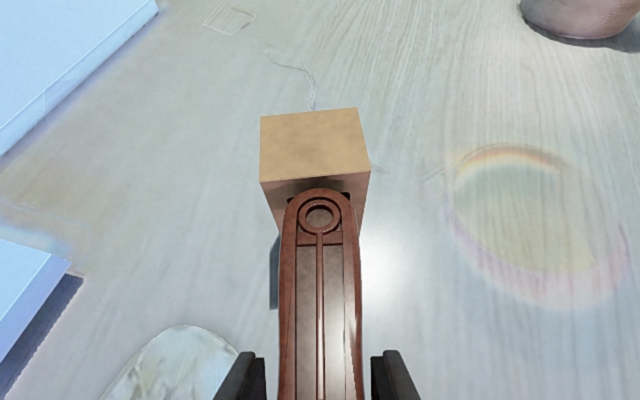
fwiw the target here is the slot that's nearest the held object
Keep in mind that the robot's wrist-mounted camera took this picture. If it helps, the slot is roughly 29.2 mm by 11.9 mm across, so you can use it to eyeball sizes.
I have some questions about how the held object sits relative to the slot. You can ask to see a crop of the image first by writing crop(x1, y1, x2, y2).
crop(150, 80, 470, 400)
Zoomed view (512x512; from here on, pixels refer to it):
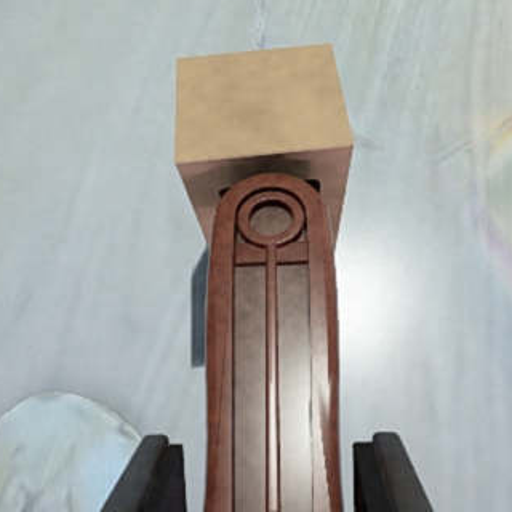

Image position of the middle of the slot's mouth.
(270, 194)

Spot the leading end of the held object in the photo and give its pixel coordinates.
(271, 182)

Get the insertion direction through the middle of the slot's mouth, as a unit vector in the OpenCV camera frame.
[-0.09, -0.85, 0.52]

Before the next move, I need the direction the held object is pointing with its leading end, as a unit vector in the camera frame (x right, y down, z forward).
[-0.01, -0.78, 0.62]

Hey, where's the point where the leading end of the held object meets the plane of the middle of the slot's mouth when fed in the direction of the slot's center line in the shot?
(269, 168)

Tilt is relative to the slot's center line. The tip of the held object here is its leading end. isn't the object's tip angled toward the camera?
no

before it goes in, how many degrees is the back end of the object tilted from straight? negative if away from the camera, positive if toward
+8°

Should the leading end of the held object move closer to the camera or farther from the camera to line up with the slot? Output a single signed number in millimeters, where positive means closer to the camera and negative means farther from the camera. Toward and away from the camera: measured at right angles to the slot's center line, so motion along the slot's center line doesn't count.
-13.5

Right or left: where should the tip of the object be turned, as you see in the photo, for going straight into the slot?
left

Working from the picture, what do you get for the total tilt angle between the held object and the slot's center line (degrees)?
9°
